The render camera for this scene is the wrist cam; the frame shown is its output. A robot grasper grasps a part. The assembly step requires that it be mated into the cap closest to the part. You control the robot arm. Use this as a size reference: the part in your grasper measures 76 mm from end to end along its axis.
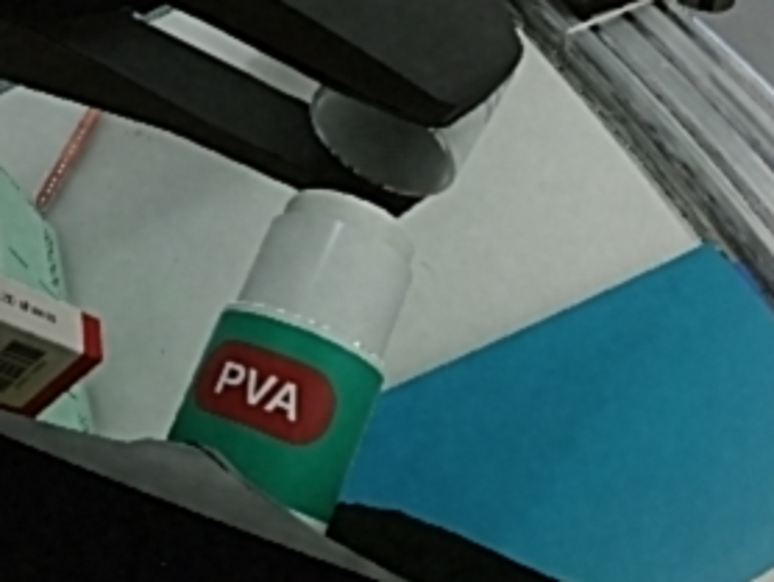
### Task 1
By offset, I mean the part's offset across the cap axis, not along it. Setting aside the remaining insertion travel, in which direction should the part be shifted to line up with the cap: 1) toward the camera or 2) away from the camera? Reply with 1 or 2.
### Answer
1
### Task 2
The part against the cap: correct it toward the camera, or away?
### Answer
toward the camera
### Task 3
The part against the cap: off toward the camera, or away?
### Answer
away
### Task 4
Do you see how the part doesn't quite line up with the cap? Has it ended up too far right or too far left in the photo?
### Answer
It's ended up too far right.
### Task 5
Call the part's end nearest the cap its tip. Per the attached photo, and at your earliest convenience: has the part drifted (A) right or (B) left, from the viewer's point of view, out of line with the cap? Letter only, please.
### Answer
A
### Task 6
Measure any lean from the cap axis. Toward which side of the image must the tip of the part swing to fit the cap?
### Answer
Right
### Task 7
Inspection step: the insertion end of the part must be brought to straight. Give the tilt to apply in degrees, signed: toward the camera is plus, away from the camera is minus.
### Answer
-2.7°
